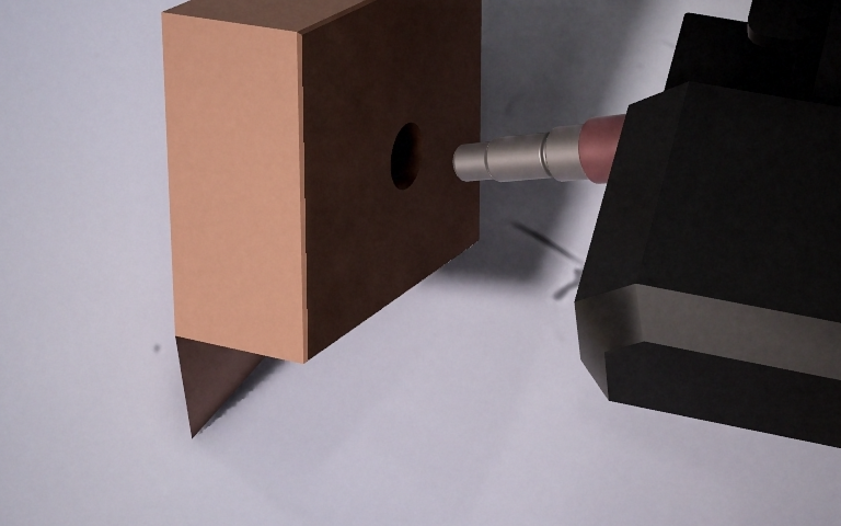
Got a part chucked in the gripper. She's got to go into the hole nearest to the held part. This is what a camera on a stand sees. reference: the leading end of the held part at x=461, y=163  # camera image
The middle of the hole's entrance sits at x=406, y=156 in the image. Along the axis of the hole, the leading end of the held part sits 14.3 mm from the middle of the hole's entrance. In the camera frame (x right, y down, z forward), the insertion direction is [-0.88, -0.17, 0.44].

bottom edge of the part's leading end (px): x=461, y=181
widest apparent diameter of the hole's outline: 69 px
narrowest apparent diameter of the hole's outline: 31 px
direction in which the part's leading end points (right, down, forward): [-0.81, 0.05, 0.59]

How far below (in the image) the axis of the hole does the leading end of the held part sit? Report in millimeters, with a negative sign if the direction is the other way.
-0.5
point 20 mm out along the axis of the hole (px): x=490, y=170
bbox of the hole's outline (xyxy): [390, 122, 422, 190]

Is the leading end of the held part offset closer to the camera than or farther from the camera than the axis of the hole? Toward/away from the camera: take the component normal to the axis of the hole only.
closer

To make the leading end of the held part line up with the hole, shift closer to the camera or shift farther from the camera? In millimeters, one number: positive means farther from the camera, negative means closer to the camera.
2.7

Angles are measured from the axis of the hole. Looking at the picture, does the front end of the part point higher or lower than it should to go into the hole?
lower
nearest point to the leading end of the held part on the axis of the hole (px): x=466, y=166
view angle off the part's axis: 55°

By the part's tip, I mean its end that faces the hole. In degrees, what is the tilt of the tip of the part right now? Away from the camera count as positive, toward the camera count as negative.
+10°

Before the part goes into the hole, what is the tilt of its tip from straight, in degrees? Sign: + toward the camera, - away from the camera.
-10°
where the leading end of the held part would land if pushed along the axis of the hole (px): x=401, y=153
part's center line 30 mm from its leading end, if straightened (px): x=591, y=185
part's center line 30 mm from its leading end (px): x=582, y=152
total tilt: 16°
